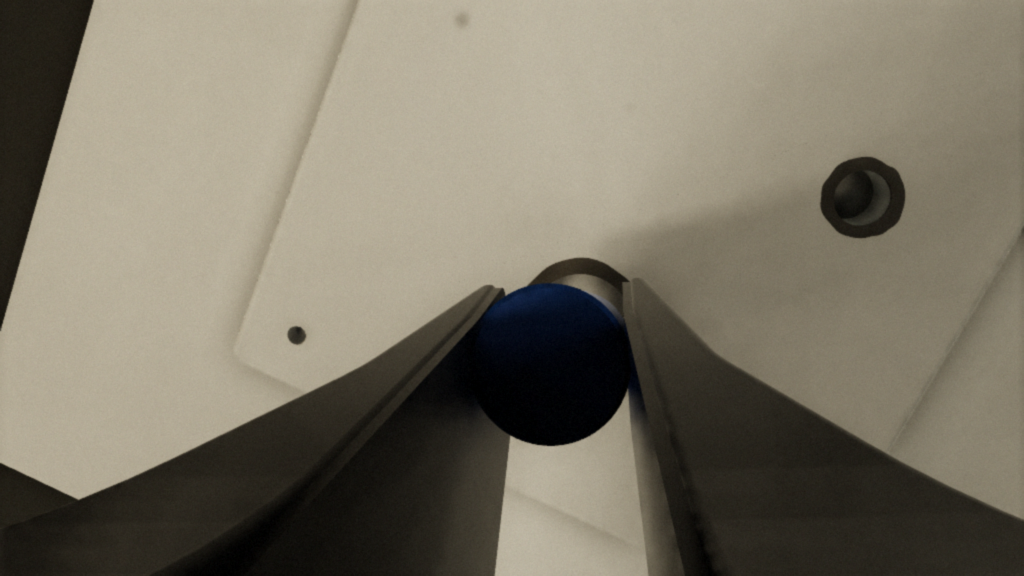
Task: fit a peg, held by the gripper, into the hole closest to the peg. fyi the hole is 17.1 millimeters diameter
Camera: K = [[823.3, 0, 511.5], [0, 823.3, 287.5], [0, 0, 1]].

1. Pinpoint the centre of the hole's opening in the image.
(580, 323)

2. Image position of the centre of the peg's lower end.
(577, 341)

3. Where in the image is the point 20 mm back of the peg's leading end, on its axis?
(568, 348)

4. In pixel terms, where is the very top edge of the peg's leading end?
(579, 290)

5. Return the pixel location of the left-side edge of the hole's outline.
(530, 321)

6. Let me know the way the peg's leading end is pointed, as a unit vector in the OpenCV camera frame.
[0.14, 0.02, 0.99]

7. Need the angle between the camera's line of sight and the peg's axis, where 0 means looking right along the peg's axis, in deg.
4

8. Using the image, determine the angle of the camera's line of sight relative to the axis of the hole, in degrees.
15

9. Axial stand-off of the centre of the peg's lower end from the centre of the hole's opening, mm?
Unclear from nearly end-on: probably 0 to 14 mm. A look from the side would help.

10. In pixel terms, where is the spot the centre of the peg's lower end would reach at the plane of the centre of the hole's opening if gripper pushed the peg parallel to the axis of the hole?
(580, 326)

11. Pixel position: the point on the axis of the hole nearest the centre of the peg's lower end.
(577, 339)

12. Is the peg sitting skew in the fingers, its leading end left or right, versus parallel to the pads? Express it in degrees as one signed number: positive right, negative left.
0

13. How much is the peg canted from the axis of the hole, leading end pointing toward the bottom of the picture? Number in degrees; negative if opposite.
13

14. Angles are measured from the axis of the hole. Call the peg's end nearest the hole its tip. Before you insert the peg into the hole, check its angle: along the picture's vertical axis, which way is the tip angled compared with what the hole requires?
Down

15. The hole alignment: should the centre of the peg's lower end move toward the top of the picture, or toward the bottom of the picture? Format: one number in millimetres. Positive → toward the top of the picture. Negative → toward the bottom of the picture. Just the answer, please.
0

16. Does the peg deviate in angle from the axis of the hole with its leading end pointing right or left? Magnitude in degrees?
1° right
